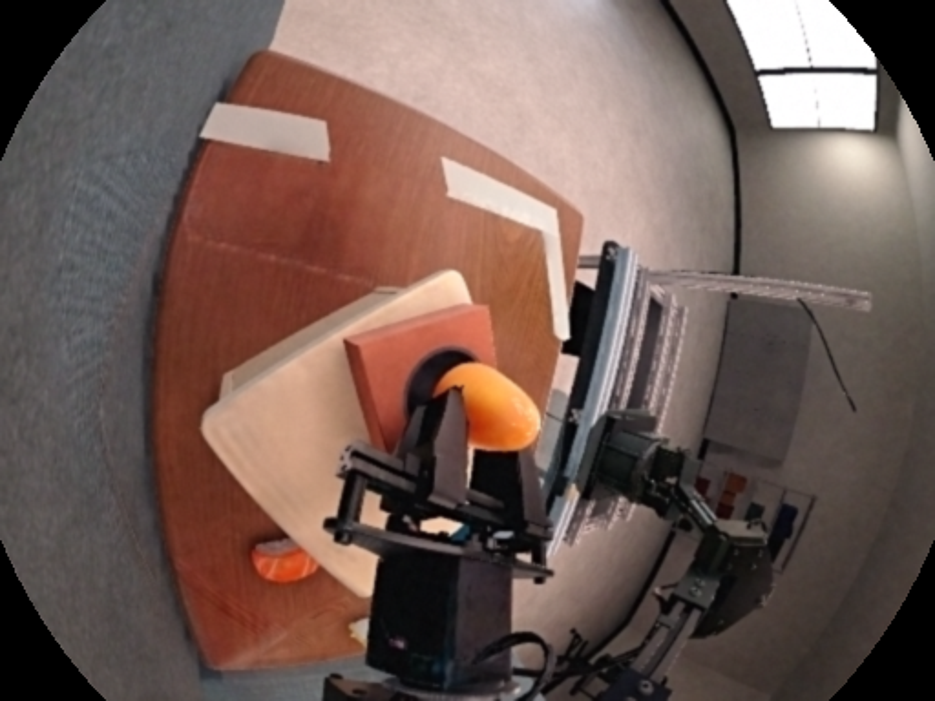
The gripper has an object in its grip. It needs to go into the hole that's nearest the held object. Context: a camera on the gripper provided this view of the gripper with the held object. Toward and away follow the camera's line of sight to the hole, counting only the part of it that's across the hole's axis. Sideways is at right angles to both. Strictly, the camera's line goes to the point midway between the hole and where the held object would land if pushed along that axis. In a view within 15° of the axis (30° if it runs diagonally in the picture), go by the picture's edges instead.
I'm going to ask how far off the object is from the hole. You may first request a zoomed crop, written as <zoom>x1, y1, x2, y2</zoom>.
<zoom>380, 280, 600, 500</zoom>
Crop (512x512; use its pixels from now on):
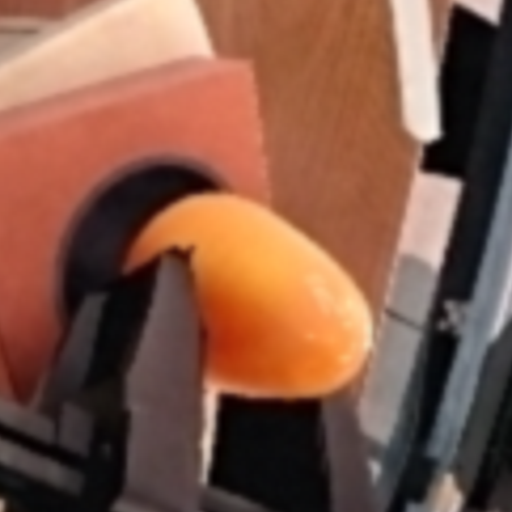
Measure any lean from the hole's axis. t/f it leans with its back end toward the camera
true
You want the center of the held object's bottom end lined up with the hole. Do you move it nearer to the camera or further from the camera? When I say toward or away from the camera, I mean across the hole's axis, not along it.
Nearer
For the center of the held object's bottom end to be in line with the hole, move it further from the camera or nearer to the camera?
Nearer
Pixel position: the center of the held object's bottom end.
[203, 285]
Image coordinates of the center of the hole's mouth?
[157, 270]
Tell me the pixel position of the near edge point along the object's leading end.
[128, 249]
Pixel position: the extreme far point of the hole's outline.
[228, 303]
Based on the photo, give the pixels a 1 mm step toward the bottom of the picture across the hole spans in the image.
5.1
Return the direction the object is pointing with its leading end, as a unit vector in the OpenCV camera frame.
[-0.49, -0.09, 0.87]
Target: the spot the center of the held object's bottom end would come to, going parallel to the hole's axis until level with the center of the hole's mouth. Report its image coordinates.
[185, 277]
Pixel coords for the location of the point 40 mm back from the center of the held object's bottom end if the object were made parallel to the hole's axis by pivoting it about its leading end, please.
[353, 353]
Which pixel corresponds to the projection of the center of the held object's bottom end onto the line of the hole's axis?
[175, 278]
